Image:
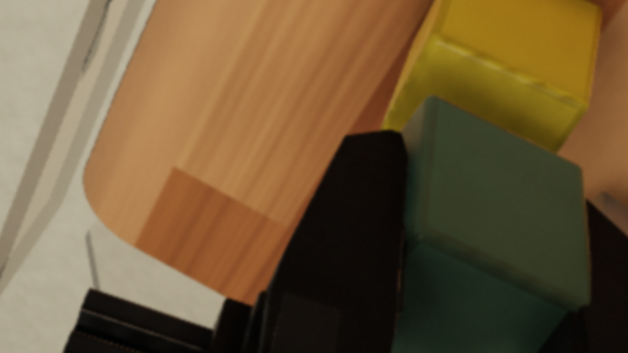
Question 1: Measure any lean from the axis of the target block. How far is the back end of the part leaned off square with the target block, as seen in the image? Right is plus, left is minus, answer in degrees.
8.0°

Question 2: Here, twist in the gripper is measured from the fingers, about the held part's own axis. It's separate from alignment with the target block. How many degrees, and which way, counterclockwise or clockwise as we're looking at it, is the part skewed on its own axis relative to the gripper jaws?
8.6 degrees clockwise

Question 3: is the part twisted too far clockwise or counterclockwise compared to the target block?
clockwise

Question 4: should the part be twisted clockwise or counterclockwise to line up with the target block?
counterclockwise
